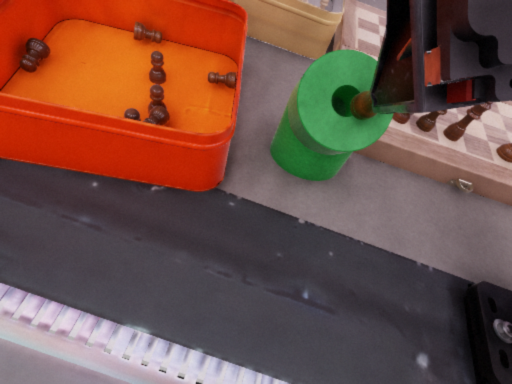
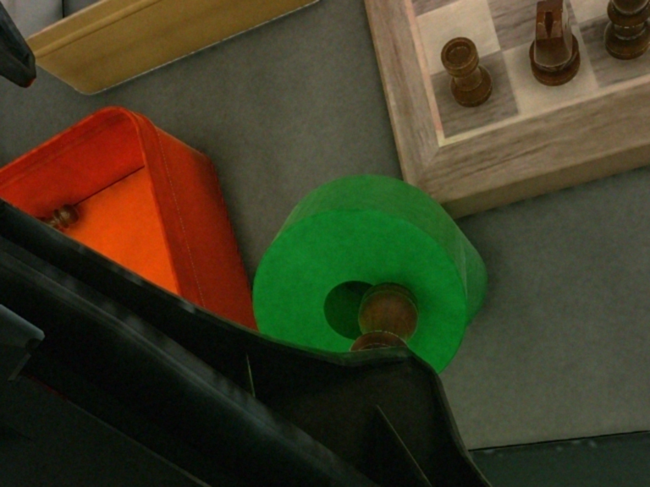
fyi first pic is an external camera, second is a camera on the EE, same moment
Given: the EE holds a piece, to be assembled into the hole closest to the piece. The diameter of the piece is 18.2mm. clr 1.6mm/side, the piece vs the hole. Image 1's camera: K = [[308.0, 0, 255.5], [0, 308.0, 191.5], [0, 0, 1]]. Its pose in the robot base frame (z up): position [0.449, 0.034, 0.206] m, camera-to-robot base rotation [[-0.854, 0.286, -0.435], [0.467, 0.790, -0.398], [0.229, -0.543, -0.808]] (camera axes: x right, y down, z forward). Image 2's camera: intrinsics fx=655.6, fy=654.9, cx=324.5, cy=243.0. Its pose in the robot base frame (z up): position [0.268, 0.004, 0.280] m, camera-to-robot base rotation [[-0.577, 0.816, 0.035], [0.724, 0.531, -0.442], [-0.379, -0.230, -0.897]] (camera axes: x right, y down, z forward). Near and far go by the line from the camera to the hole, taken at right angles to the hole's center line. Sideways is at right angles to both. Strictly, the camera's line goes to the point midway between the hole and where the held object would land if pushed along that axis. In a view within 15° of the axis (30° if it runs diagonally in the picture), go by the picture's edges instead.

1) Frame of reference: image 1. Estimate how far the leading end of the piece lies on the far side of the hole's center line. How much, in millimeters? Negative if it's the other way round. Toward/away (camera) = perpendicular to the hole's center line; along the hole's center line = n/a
7
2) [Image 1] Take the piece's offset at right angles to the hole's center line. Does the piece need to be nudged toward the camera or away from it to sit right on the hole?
Toward it
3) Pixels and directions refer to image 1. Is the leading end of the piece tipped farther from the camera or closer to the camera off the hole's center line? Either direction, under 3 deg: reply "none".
none
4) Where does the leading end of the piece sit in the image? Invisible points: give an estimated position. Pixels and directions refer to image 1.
[362, 107]
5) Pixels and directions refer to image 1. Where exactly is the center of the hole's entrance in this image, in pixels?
[346, 101]
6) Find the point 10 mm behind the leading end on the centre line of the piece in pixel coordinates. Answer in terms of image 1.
[368, 103]
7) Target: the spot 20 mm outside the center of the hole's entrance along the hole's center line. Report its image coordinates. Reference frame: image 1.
[358, 93]
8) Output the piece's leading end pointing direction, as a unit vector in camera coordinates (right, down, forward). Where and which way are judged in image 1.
[-0.07, -0.06, 1.00]
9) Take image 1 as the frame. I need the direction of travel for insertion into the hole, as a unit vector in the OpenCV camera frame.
[-0.08, -0.06, 1.00]
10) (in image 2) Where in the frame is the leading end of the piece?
[390, 307]
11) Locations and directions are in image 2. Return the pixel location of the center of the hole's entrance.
[356, 311]
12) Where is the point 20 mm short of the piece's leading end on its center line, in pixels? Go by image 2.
[383, 341]
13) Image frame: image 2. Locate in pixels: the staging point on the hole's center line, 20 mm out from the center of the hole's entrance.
[348, 344]
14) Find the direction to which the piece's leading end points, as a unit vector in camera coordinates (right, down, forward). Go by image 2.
[0.18, -0.39, 0.90]
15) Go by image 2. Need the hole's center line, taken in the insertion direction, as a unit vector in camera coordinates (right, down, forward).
[0.17, -0.39, 0.90]
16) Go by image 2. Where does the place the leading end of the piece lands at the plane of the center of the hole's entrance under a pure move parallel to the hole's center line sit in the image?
[390, 304]
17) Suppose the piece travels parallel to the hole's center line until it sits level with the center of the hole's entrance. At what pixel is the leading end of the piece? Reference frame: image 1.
[361, 107]
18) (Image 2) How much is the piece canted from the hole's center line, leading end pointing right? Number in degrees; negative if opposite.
0
